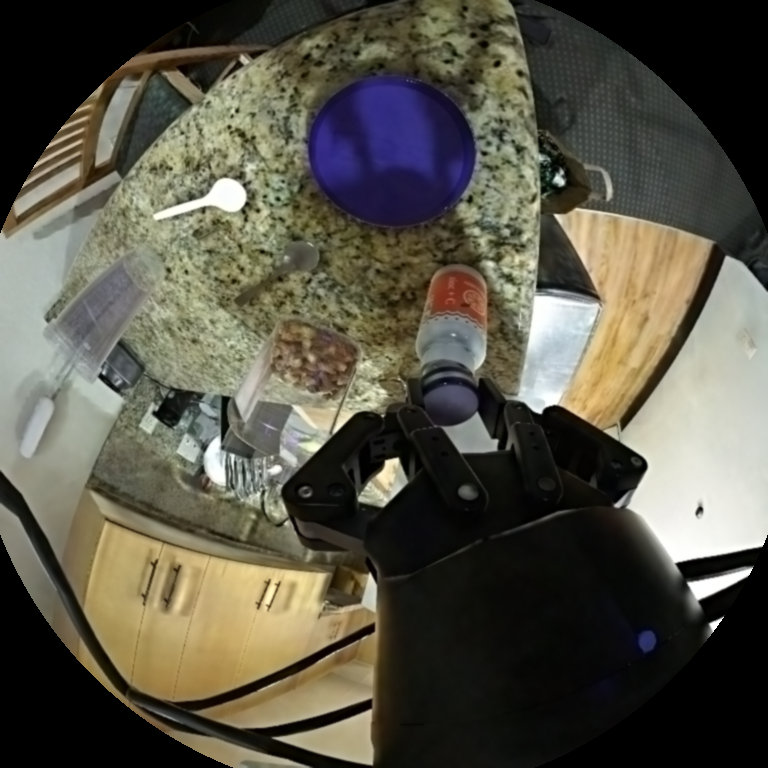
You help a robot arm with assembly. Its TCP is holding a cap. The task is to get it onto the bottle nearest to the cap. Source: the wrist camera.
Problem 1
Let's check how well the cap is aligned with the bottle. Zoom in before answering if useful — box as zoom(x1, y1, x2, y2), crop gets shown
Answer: zoom(380, 330, 480, 430)
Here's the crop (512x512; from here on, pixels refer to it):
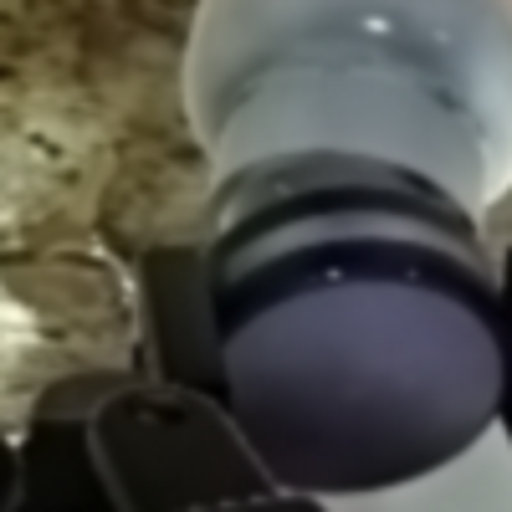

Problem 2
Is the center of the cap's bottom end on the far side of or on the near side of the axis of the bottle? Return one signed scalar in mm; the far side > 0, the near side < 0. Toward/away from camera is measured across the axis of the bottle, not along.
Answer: 2.0

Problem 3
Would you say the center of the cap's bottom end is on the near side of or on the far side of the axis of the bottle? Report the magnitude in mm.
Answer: far side, 2.0 mm

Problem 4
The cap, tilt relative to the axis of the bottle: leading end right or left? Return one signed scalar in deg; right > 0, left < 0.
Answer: -13

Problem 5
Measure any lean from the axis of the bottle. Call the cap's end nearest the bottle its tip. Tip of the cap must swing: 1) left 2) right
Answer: 2

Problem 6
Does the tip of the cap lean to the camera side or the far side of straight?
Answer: It leans to the far side, by 13°.

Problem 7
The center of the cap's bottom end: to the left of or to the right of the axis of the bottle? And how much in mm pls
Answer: right, 1.1 mm
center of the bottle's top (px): (340, 243)
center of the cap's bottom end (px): (339, 308)
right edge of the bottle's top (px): (480, 266)
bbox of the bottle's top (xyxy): [201, 151, 480, 323]
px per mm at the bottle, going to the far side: 4.8
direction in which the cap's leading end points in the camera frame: [0.04, -0.67, 0.74]
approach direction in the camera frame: [0.25, -0.80, 0.54]
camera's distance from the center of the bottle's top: 18.6 cm
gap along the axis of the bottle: 8.5 mm
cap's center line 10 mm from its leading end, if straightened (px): (328, 376)
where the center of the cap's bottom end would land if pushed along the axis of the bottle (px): (347, 254)
